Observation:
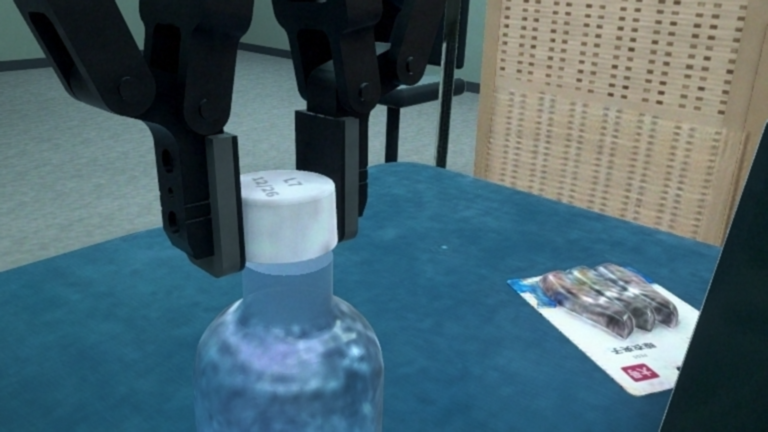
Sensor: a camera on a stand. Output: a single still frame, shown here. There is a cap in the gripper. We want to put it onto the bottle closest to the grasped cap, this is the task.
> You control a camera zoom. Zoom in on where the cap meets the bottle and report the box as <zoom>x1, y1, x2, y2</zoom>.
<zoom>200, 130, 390, 320</zoom>
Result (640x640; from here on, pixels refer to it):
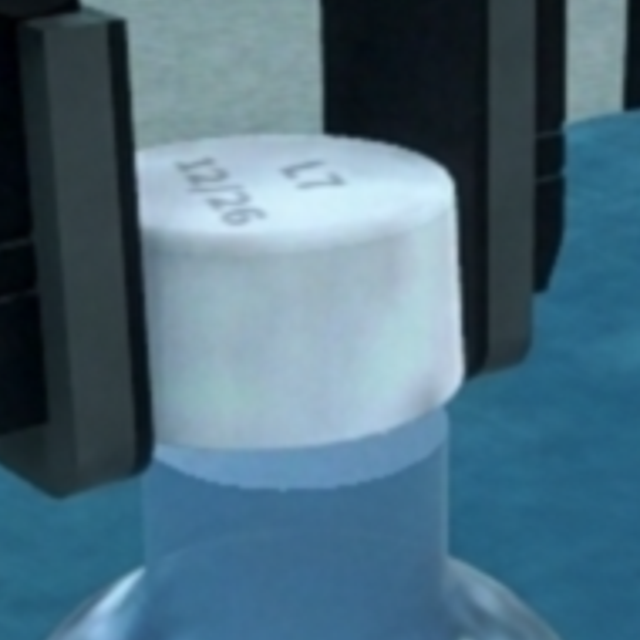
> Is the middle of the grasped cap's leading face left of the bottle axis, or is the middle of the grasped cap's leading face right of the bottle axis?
Left
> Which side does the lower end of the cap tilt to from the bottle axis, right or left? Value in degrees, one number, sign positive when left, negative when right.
-2
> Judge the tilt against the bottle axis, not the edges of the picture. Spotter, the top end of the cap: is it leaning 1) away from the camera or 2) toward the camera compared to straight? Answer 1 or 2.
1
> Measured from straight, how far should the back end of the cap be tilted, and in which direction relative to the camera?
3°, toward the camera
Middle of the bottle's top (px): (294, 421)
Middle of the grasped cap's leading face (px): (272, 379)
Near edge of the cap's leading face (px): (272, 452)
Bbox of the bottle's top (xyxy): [138, 360, 447, 489]
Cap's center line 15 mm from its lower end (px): (264, 208)
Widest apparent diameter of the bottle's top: 309 px
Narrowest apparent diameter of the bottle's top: 128 px
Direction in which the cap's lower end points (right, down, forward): [0.00, 0.95, 0.32]
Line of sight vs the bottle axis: 65°
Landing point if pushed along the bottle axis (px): (273, 422)
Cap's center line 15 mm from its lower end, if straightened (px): (269, 211)
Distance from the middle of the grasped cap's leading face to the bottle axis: 1.8 mm
